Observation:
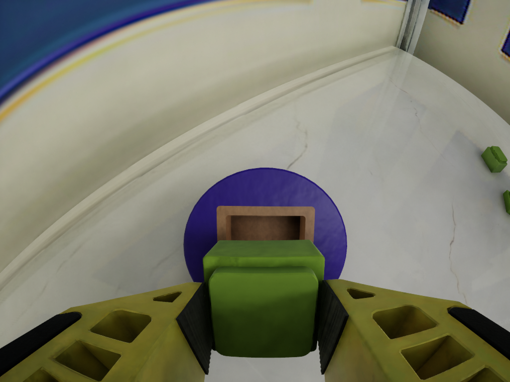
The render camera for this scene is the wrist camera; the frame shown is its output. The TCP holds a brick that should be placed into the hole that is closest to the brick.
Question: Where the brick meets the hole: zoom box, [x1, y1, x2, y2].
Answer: [190, 200, 350, 360]
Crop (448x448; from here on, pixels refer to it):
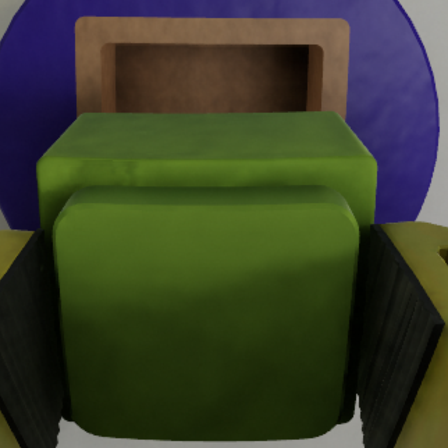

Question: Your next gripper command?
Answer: Swing the brick's tail end 3 deg away from the camera, pivoting on its leading end. Move the brick 4.0 mm towards the camera. Then push it straight in.
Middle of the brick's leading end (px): (209,234)
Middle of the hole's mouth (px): (210,150)
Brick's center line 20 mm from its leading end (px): (206,316)
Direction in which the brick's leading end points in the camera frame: [0.05, -0.02, 1.00]
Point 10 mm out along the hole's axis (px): (210,174)
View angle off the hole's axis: 20 deg
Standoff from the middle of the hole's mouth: 20.8 mm
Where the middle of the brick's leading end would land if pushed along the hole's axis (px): (210,174)
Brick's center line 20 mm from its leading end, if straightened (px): (207,325)
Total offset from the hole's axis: 4.0 mm
